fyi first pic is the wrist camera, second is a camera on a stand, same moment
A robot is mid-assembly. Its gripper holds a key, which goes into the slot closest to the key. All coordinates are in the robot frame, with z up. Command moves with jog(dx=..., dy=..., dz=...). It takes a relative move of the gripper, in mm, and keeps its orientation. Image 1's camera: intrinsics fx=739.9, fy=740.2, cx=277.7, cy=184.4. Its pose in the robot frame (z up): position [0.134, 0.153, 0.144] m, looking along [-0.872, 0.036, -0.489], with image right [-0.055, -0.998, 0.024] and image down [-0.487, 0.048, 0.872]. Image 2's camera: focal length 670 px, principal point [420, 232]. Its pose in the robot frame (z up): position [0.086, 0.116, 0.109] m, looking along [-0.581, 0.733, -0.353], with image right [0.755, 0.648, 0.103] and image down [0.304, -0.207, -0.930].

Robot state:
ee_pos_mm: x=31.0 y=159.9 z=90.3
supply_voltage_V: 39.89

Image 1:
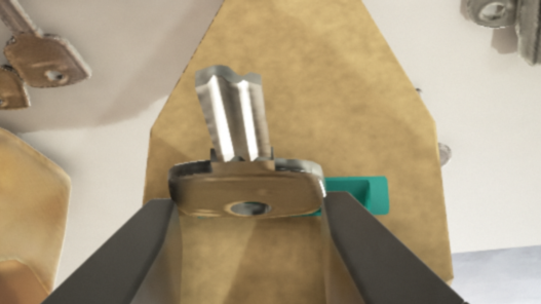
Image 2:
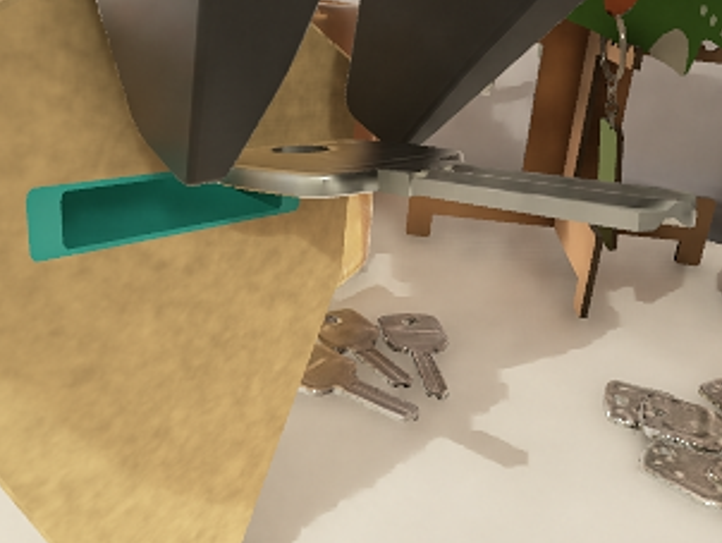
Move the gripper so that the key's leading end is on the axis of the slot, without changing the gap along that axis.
jog(dx=0.0, dy=-6.2, dz=-6.5)

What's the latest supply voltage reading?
39.89 V

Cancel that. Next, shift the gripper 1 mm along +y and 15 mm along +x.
jog(dx=15.0, dy=1.0, dz=0.0)
